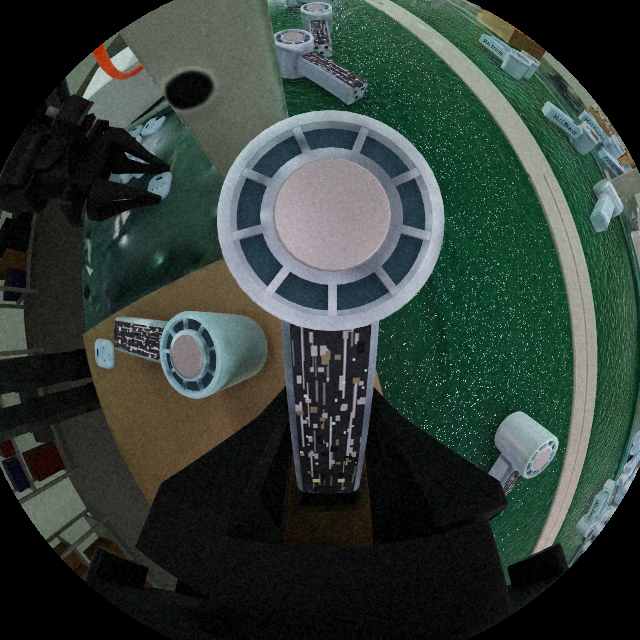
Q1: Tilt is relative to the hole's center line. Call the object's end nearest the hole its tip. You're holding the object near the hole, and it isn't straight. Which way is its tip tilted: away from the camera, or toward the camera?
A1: toward
